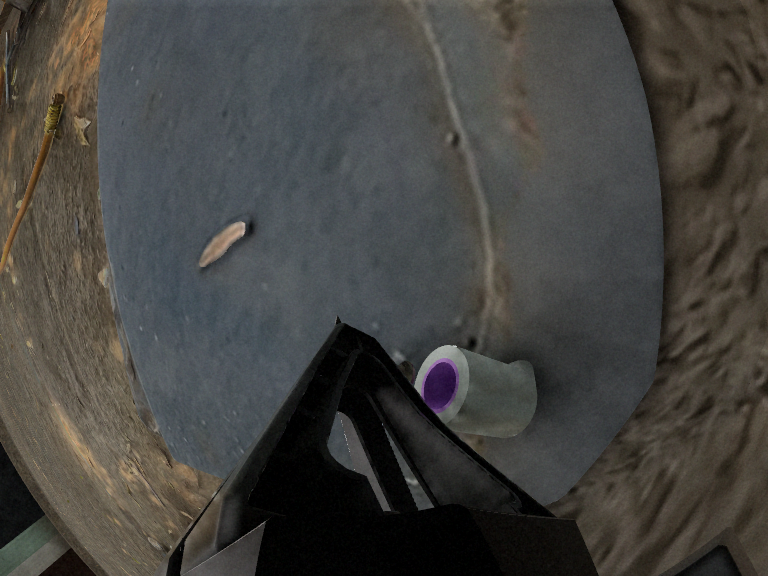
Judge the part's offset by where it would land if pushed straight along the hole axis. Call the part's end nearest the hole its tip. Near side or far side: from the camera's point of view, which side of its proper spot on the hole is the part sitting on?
Far side
